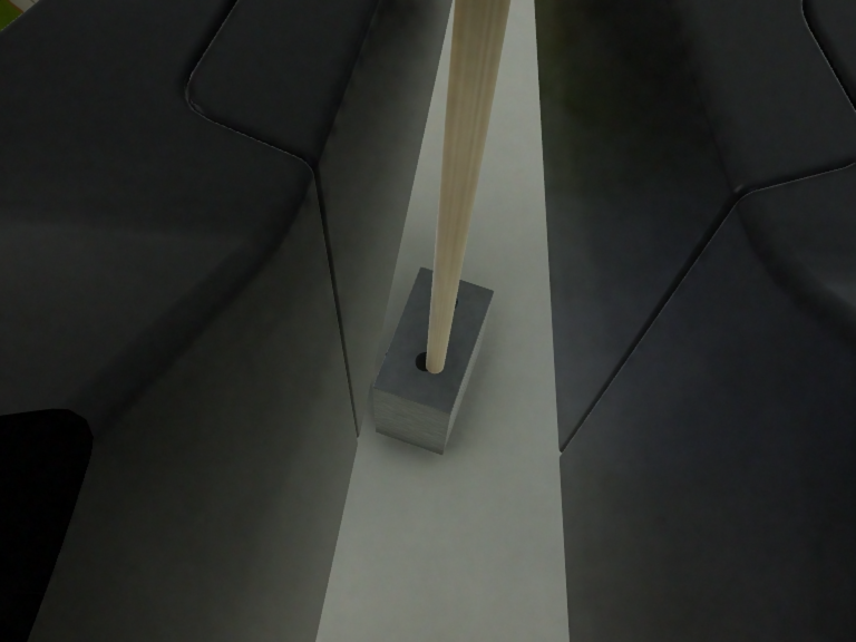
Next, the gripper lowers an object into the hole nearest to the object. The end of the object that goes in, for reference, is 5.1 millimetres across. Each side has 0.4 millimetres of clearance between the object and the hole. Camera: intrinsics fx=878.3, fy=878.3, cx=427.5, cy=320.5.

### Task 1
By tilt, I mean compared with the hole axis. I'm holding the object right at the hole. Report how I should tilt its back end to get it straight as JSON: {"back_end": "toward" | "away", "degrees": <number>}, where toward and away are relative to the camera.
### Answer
{"back_end": "away", "degrees": 6}

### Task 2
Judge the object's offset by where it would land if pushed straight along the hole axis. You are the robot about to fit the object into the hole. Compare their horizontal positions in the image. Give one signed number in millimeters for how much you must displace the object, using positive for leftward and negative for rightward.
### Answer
+3 mm

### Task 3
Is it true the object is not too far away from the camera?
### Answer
Yes

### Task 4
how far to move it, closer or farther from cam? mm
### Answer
farther, 4 mm
